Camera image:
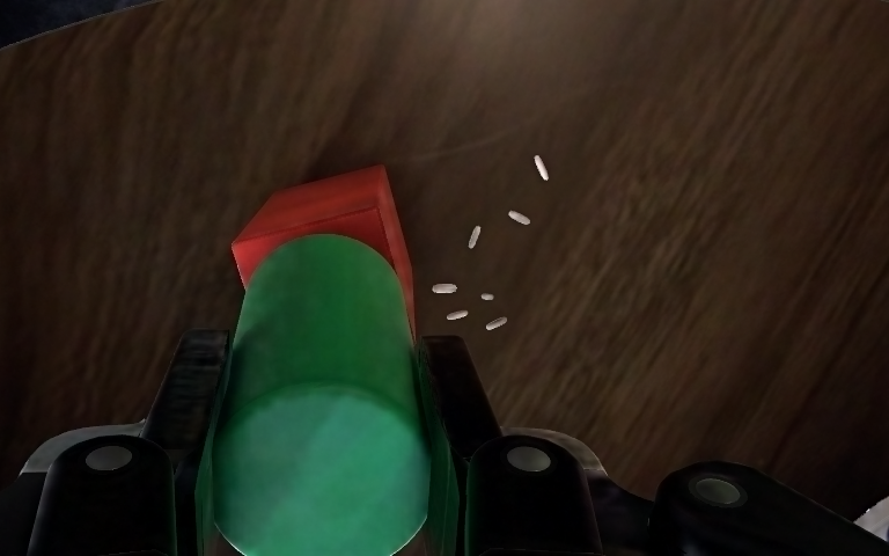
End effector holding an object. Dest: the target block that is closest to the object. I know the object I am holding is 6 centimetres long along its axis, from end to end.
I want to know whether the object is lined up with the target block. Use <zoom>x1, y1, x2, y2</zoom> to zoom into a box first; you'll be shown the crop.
<zoom>90, 136, 510, 556</zoom>
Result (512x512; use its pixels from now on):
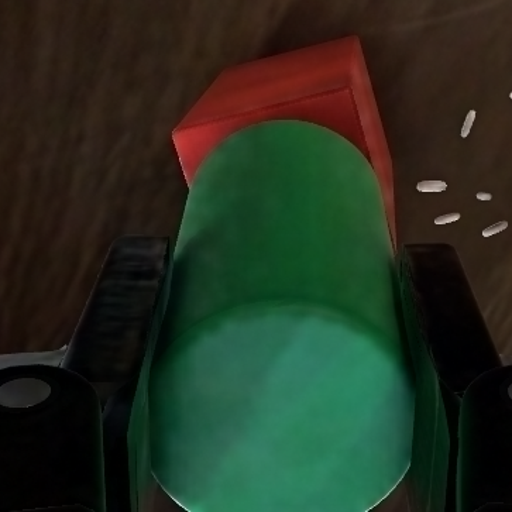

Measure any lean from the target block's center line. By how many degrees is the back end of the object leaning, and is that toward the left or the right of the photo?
6°, toward the right.

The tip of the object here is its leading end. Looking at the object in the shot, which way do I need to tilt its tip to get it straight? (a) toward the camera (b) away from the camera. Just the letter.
b

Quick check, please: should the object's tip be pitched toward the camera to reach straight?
No
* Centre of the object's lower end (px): (286, 207)
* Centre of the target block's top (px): (285, 196)
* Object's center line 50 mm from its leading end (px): (284, 384)
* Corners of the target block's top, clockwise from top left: (168, 131), (351, 84), (398, 258), (223, 302)
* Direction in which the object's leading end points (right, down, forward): [-0.12, -0.36, 0.93]
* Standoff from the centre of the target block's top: 5.8 mm
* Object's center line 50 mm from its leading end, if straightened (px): (250, 336)
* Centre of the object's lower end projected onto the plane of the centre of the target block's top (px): (289, 196)
